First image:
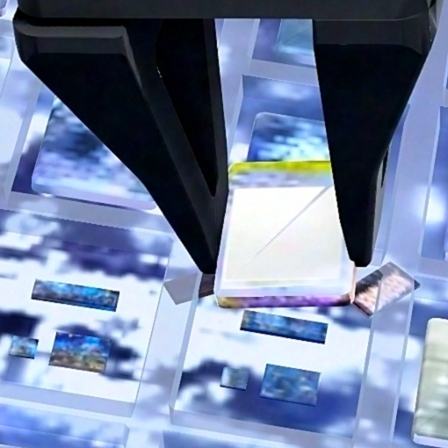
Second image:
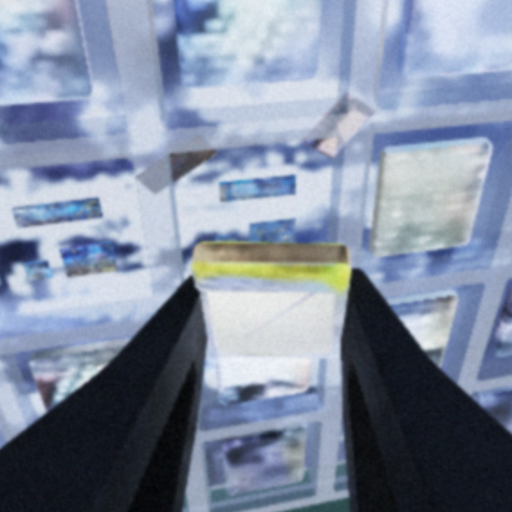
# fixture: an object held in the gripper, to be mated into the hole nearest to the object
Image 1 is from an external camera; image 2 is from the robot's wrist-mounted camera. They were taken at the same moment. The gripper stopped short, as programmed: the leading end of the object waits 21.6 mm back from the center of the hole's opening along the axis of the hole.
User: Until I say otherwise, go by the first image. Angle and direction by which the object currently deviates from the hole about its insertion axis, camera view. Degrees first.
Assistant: 3° counterclockwise
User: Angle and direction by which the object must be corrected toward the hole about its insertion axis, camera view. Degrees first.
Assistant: 3° clockwise
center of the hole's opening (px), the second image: (259, 230)
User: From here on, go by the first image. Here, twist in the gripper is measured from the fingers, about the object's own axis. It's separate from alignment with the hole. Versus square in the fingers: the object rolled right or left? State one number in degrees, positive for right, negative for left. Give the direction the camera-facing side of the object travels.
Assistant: 3
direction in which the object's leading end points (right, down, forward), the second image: [0.02, -0.67, 0.74]
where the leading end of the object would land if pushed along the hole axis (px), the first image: (281, 319)
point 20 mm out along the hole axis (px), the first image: (287, 265)
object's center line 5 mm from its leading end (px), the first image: (288, 225)
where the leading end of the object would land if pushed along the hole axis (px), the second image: (258, 213)
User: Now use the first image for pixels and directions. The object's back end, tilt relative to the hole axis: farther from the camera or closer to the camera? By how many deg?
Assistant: closer, 9°
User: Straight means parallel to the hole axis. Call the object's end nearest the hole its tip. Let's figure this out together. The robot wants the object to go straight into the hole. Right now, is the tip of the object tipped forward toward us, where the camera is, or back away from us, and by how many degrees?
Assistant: Back away from us, 9 degrees.
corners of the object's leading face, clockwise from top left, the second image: (193, 238), (350, 240), (342, 334), (214, 332)
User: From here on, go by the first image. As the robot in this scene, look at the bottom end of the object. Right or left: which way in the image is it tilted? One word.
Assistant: right
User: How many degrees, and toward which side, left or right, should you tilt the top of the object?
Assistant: 13 degrees, right
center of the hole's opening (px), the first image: (278, 337)
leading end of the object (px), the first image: (292, 241)
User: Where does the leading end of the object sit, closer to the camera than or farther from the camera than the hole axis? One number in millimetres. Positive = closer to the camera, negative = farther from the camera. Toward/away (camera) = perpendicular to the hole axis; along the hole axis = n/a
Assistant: -5.0
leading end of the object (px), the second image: (275, 291)
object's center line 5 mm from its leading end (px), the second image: (273, 316)
